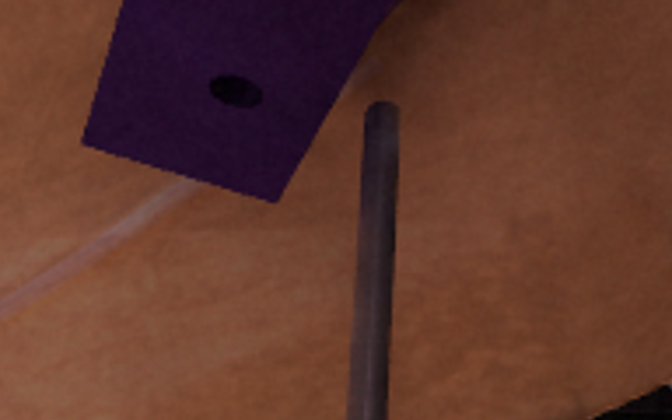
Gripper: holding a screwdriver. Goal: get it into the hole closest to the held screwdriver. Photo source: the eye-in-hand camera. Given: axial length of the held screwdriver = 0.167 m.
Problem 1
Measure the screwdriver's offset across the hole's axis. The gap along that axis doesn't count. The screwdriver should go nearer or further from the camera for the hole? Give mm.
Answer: Further, 6.5 mm.
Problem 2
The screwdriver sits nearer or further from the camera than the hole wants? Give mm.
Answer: Nearer, 6.5 mm.
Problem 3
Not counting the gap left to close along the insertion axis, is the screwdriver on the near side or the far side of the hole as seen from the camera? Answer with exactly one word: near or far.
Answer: near
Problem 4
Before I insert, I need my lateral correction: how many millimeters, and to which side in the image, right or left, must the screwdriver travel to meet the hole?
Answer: 19.2 mm, left
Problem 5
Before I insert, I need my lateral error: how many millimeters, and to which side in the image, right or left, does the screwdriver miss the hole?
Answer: 19.2 mm, right
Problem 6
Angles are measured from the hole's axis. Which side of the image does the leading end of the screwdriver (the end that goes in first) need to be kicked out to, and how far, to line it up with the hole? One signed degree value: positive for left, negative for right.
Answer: -7°
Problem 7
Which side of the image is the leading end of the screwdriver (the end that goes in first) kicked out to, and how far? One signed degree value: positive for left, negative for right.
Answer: 7°
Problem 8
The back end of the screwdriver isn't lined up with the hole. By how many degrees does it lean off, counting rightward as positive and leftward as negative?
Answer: +7°
